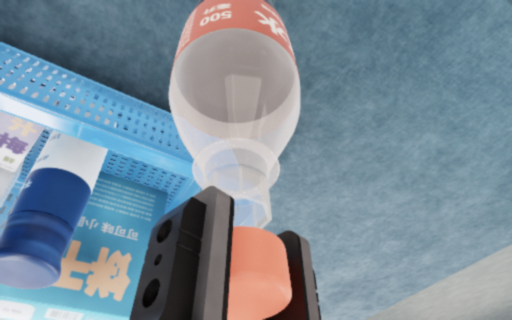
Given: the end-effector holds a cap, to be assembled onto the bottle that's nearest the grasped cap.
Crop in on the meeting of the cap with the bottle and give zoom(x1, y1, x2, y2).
zoom(140, 120, 340, 320)
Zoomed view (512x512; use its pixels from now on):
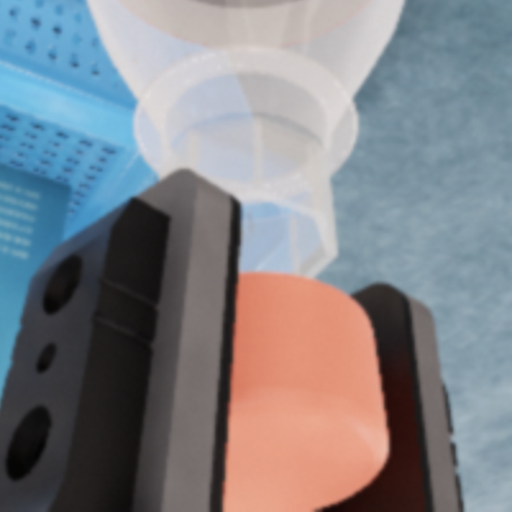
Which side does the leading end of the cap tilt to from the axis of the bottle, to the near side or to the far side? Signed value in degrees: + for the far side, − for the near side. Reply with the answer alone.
1.3
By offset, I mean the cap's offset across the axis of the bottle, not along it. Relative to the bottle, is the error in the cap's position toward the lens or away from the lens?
Away from the lens
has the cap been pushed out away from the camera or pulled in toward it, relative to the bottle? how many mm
pushed out away from the camera, 1.6 mm
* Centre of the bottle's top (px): [246, 250]
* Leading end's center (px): [252, 336]
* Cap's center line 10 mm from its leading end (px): [255, 413]
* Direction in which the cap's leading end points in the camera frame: [-0.07, -0.69, 0.72]
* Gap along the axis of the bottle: 11.7 mm
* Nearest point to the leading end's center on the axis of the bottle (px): [248, 329]
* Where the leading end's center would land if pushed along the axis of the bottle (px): [250, 257]
